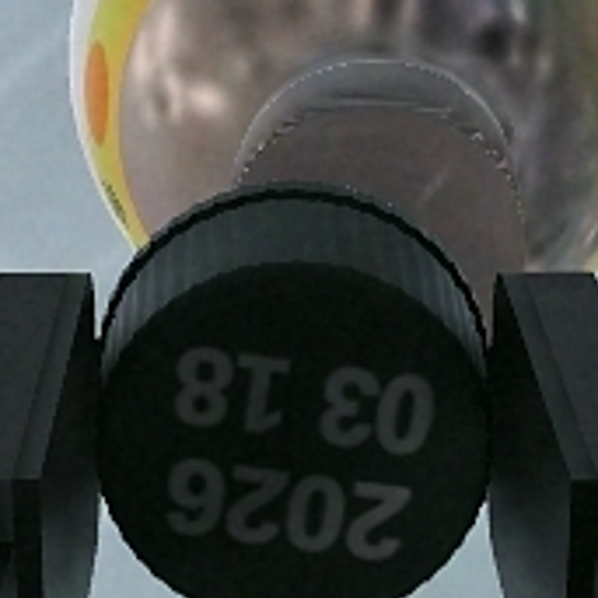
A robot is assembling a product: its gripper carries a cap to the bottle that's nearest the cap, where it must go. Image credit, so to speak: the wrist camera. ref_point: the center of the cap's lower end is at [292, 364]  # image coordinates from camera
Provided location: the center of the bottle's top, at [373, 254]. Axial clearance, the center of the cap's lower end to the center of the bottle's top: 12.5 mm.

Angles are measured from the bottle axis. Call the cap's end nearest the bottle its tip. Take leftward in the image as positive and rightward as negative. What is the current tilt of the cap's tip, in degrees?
2.6°

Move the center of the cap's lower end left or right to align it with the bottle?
Right

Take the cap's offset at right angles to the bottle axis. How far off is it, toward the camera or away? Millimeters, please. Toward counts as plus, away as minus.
-5.0 mm

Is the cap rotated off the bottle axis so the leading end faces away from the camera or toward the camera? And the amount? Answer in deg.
Toward, 0.2 deg
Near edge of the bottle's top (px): [380, 107]
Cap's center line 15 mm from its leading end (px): [294, 446]
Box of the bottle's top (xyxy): [223, 109, 525, 392]
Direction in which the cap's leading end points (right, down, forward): [0.03, -0.31, 0.95]
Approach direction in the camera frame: [0.08, -0.31, 0.95]
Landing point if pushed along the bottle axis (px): [297, 307]
